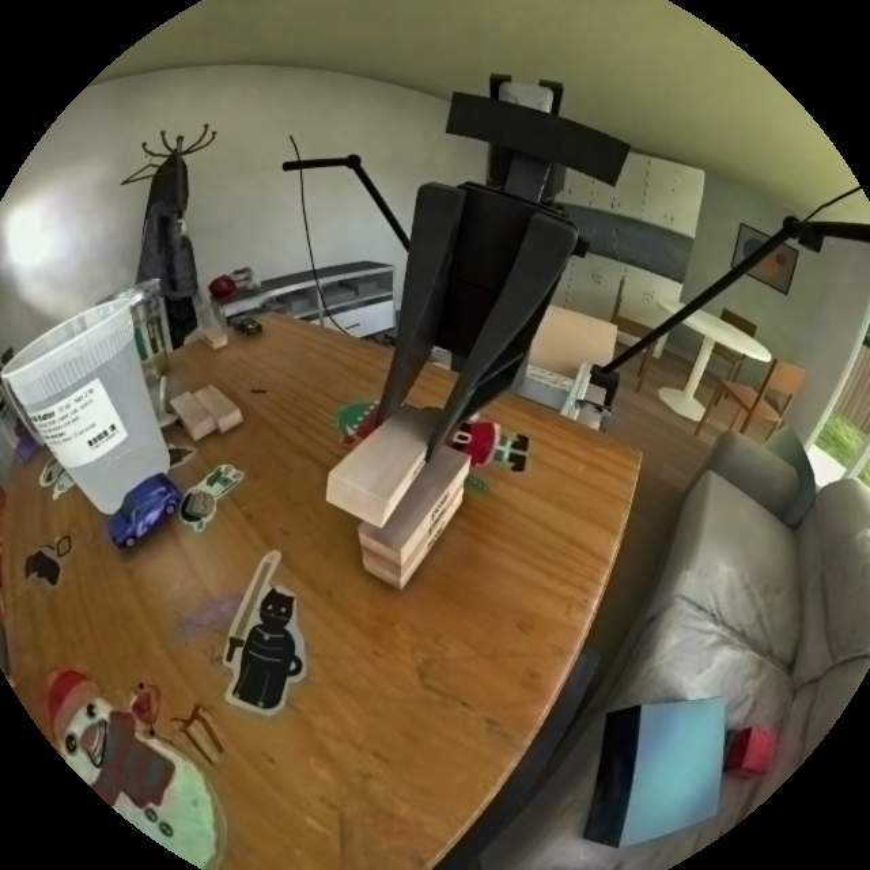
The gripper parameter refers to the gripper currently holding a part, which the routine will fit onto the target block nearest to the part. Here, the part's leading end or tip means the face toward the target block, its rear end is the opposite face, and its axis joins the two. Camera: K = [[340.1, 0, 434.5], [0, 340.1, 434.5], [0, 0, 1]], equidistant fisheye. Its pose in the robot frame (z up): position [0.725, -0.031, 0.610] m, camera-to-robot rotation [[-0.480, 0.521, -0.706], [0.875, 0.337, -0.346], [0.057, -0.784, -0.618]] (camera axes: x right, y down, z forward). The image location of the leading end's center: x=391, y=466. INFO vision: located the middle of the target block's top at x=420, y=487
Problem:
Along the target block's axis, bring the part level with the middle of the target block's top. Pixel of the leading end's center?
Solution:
x=392, y=496
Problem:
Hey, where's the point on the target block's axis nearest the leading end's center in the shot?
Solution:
x=421, y=457
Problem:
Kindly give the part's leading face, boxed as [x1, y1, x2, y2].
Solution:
[324, 424, 438, 529]
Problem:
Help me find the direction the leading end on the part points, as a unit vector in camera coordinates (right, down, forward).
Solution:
[-0.29, 0.82, 0.49]
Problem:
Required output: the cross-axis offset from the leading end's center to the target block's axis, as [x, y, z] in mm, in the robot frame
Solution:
[-12.6, 8.7, 0.0]
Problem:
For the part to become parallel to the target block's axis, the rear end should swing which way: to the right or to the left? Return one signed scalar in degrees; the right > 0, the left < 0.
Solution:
-14
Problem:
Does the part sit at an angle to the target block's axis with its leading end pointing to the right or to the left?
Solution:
left
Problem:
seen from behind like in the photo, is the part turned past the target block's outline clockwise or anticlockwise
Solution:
anticlockwise
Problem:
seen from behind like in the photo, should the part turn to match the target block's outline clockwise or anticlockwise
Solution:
clockwise
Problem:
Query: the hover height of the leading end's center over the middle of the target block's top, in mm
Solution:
20.8
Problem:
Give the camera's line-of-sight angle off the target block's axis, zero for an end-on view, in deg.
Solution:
43
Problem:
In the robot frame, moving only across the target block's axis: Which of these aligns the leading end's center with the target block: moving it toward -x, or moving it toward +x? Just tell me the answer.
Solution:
-x
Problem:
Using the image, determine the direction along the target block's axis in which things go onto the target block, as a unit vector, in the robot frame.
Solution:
[0.00, 0.00, -1.00]
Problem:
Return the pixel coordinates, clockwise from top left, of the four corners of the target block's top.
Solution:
x=434, y=440, x=472, y=454, x=401, y=552, x=355, y=527
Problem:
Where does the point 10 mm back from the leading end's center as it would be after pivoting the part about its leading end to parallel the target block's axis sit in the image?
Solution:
x=390, y=450
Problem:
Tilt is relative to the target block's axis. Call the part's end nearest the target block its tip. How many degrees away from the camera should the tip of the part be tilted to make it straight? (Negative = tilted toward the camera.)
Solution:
7°
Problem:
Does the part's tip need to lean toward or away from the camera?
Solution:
It needs to lean away from the camera.
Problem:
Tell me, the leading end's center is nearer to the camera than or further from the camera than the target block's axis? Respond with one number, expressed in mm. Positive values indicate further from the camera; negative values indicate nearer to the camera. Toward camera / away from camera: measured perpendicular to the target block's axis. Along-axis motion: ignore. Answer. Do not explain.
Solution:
-6.0
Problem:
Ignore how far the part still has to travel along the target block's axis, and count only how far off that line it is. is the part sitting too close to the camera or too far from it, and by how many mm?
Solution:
too close to the camera, 6.0 mm
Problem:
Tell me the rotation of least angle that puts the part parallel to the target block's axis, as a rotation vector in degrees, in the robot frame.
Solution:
[8, 13, 0]
